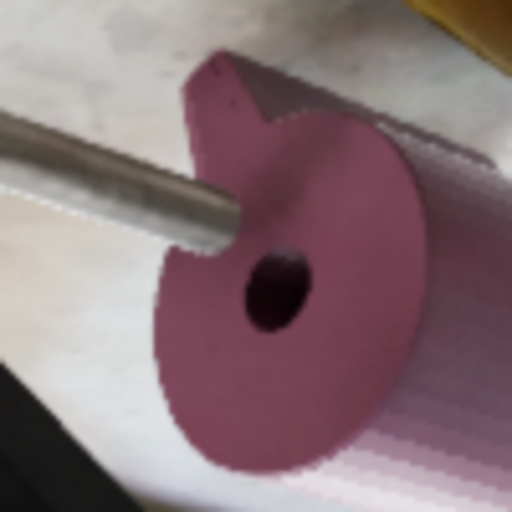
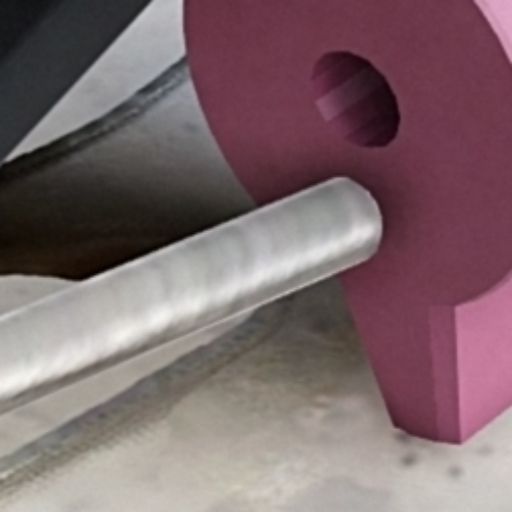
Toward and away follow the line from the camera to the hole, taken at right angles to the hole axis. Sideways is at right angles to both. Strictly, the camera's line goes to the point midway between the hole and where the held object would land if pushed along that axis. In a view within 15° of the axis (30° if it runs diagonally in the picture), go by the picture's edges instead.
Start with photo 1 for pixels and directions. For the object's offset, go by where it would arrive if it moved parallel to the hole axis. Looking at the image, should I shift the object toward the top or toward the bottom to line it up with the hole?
Shift it toward the bottom of the image.
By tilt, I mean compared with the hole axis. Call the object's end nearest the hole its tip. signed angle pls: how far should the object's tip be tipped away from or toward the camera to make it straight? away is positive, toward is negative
-11°
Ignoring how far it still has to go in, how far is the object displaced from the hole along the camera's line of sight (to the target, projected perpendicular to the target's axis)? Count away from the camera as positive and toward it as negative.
+8.0 mm
